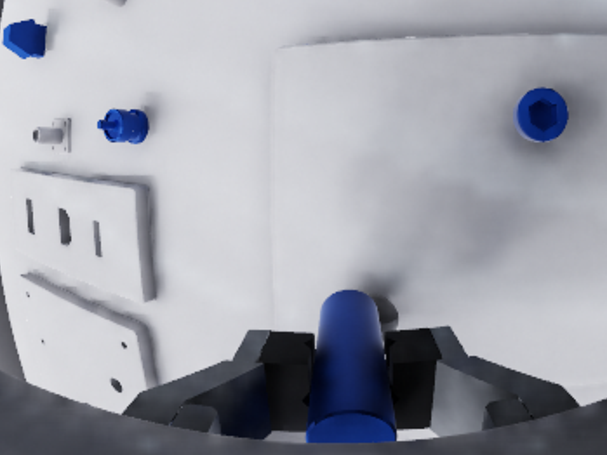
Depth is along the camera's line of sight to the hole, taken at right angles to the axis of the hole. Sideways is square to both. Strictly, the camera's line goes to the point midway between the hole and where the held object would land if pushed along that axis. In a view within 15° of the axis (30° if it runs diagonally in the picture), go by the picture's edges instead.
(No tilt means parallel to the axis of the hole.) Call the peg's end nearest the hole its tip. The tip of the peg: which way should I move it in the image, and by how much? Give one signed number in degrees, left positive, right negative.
-17°
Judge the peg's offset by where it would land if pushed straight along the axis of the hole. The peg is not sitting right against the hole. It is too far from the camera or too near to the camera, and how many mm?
Too near to the camera, by 1.6 mm.
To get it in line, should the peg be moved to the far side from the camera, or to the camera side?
To the far side from the camera, 1.6 mm.
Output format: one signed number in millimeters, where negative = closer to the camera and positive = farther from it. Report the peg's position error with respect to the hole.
-1.6
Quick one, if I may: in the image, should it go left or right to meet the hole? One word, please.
right
